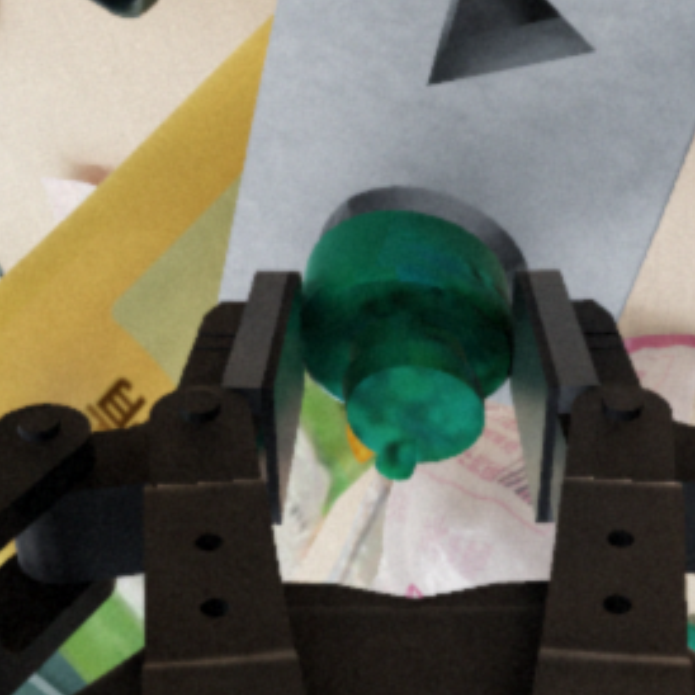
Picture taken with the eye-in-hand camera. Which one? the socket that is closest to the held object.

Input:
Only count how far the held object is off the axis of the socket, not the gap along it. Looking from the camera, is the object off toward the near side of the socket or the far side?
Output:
Near side
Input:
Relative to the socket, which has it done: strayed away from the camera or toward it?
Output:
toward
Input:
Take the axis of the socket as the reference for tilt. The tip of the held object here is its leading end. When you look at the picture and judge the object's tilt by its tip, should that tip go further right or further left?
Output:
The tip should go further right.
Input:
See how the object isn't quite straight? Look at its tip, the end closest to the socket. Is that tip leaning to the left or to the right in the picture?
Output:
Left
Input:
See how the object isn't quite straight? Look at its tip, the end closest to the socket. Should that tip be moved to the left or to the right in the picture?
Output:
Right
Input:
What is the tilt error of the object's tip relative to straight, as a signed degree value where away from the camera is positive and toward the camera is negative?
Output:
+5°
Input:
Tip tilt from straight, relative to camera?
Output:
5° away from the camera.
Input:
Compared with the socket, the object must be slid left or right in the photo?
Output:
Right
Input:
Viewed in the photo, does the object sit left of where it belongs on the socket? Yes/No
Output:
Yes
